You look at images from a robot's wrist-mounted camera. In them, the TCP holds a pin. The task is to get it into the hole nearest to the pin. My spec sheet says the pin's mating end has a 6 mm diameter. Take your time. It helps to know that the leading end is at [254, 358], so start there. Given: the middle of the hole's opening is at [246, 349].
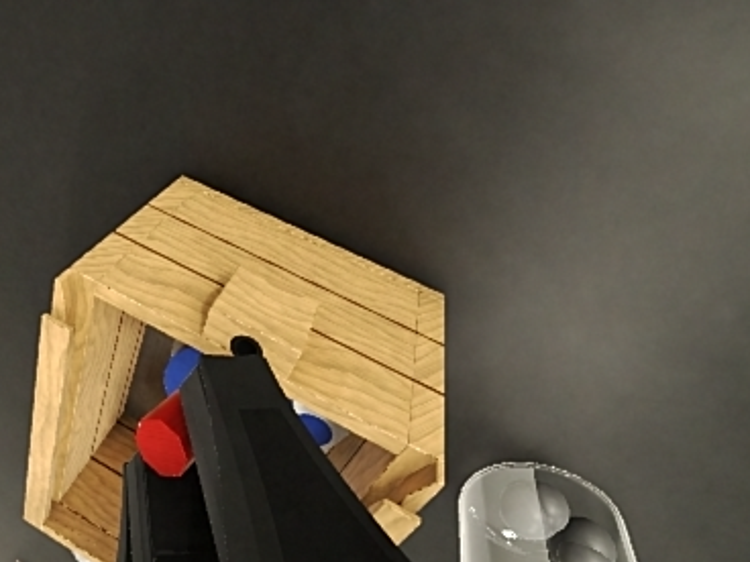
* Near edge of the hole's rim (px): [249, 341]
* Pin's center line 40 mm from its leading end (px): [175, 433]
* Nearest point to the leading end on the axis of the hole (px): [244, 353]
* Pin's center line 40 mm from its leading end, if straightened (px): [201, 469]
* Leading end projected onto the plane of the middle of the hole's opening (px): [256, 354]

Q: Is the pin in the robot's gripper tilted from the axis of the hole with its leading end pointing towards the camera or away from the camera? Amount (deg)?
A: Away, 7.6°

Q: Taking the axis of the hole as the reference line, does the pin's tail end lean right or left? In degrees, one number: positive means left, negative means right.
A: 13.4

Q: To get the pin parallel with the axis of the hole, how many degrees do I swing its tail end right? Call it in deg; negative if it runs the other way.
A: 13.4
